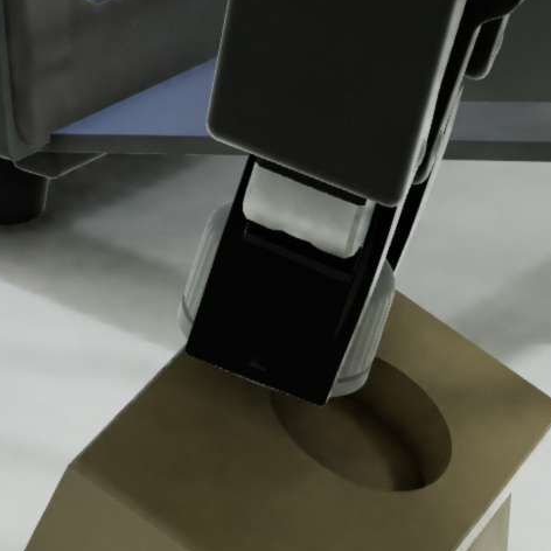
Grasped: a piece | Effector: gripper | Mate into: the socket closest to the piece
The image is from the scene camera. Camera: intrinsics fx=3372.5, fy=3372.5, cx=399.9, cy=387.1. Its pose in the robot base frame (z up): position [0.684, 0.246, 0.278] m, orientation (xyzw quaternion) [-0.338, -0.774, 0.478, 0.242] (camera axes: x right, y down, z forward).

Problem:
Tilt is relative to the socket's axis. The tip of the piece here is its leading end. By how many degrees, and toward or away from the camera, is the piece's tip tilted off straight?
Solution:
13 degrees, toward the camera.
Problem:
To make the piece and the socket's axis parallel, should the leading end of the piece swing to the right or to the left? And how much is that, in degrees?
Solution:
Left, 9°
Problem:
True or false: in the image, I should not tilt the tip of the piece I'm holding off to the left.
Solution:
False
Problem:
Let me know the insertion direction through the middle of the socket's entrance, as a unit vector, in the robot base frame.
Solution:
[0.00, -0.46, -0.89]
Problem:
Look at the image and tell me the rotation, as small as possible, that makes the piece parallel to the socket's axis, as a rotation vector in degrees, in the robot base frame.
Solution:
[-14, 7, -3]
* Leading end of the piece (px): [272, 343]
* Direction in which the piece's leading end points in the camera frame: [-0.31, 0.83, 0.46]
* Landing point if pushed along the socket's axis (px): [251, 382]
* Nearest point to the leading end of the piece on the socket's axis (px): [383, 378]
